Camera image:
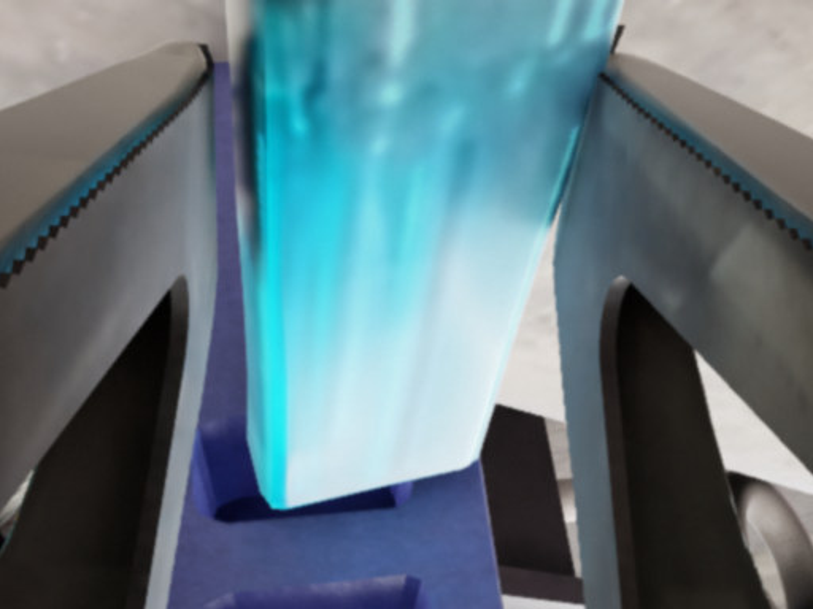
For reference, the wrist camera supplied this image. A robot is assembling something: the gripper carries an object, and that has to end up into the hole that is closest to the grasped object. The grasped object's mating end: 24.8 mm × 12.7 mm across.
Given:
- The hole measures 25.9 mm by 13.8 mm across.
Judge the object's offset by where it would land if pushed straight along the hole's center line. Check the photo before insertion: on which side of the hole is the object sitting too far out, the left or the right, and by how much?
The right, 7 mm

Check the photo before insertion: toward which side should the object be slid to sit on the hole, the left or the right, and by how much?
The left, 7 mm

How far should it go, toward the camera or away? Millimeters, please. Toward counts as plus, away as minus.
-3 mm

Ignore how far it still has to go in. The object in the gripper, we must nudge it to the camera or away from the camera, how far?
Away from the camera, 3 mm.

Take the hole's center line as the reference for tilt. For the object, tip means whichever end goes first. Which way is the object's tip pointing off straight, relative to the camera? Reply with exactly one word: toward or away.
toward

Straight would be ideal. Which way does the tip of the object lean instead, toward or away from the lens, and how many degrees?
Toward the lens, 6°

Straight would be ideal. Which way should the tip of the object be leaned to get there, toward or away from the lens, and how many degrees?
Away from the lens, 6°

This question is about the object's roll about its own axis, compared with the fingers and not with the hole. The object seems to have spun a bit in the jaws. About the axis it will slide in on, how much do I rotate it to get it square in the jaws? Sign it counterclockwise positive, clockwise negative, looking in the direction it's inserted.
-18°

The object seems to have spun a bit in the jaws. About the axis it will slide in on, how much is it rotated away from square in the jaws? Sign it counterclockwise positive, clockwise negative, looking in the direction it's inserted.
18°

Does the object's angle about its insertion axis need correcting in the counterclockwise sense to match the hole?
No.

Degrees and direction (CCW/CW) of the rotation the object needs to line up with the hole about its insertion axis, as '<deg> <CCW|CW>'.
10 CW

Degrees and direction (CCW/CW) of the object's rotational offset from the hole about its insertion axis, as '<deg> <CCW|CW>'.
10 CCW
